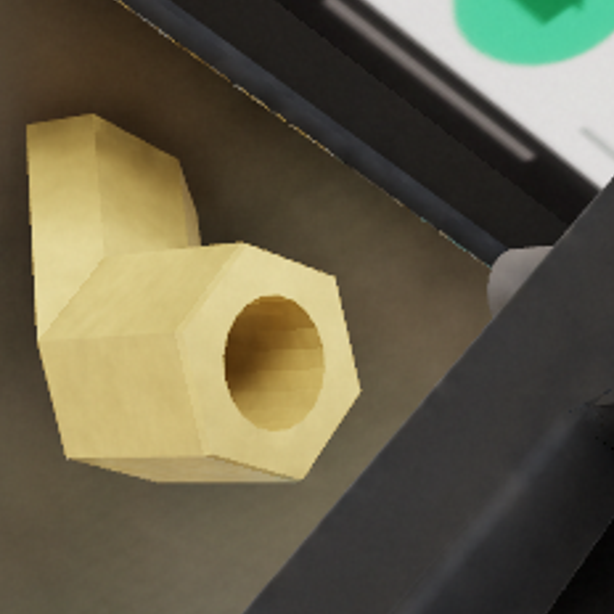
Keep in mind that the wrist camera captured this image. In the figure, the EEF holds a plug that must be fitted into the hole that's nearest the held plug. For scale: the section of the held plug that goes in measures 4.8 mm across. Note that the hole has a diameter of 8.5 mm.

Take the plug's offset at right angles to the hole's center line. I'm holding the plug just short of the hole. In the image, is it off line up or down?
up
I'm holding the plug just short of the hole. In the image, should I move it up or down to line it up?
down
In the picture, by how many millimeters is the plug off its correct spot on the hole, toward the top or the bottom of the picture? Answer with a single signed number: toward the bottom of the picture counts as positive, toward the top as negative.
-3.1 mm
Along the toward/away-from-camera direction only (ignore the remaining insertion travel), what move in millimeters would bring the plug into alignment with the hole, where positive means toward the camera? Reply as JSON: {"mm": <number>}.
{"mm": -6.4}
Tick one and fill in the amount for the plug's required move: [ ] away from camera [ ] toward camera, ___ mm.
Away from camera, 6.4 mm
